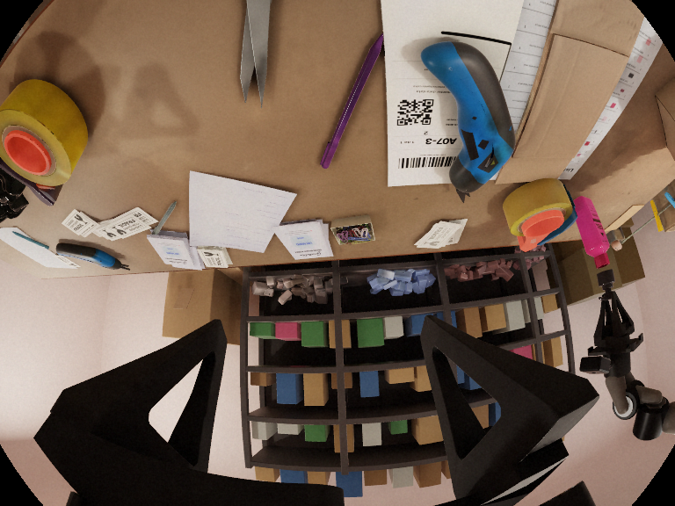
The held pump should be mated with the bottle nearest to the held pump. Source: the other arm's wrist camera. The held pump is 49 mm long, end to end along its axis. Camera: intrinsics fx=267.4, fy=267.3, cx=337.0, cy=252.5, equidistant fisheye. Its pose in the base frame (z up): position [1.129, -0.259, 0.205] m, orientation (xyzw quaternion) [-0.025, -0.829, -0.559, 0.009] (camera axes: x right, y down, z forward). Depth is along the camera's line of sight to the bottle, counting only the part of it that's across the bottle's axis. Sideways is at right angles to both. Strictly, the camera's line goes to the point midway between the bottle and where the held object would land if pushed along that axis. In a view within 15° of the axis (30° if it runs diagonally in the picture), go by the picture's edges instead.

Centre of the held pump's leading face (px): [604, 272]
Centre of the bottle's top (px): [603, 266]
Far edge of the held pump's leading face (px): [605, 273]
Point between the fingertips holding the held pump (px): [608, 292]
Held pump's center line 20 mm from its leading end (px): [606, 283]
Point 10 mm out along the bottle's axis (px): [604, 271]
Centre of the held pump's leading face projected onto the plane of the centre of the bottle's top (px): [603, 266]
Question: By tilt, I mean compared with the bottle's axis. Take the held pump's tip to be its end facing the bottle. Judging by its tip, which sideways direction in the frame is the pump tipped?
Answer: Right
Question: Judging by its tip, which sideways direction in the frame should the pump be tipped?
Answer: Left
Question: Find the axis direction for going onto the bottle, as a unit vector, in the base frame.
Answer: [0.00, 0.00, -1.00]
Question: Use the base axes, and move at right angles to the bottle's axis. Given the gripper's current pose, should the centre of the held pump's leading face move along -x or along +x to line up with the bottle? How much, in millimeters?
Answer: Can't tell exactly from this view: somewhere between 2.0 mm -x and 14.0 mm +x. I'd look again from closer, or from another side.
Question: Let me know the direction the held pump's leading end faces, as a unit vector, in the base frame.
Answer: [-0.06, -0.04, -1.00]
